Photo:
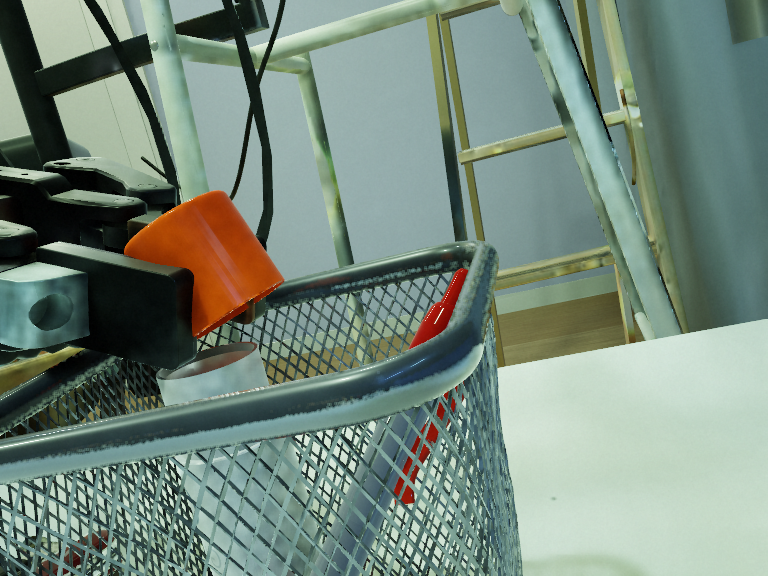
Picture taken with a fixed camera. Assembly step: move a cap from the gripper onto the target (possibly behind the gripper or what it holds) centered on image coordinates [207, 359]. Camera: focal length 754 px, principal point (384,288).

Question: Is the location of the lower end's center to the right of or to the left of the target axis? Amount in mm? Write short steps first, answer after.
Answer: Lower end at (235,312), target at (207,359)
Gap along the axis ≈ 8.4 mm
Pushed straight on, it lands at (245,347)
Its miss has a component of 40.6 px right
Scale that way ≈ 4.46 px/mm
Offset = 40.6 / 4.46 = 9.1 mm
=> 9.1 mm right
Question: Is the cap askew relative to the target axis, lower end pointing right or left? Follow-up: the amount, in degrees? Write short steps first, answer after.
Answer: Lower end at (235,312)
20 mm back along its center line: (187,239)
If it were straight, that would be at (210,228)
The difference has a component of 25.3 px left
At about 4.52 px/mm, that's 25.3 / 4.52 = 5.6 mm
Its rear end leans asin(5.6 / 20) = 16° that way, so its lower end points right
=> 16 degrees right
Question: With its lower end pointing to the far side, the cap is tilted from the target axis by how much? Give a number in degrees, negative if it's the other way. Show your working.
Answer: If it were straight, the cap would be seen about 80° from end-on
It's seen about 93° from end-on
Its rear end leans 93 - 80 = 13° to the far side, so its lower end points to the near side
=> -13
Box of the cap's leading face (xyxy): [184, 280, 285, 345]
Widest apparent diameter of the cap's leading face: 120 px
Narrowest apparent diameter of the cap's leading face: 7 px
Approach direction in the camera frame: [0.25, 0.95, 0.19]
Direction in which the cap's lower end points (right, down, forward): [0.55, 0.83, 0.02]
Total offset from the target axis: 9.1 mm
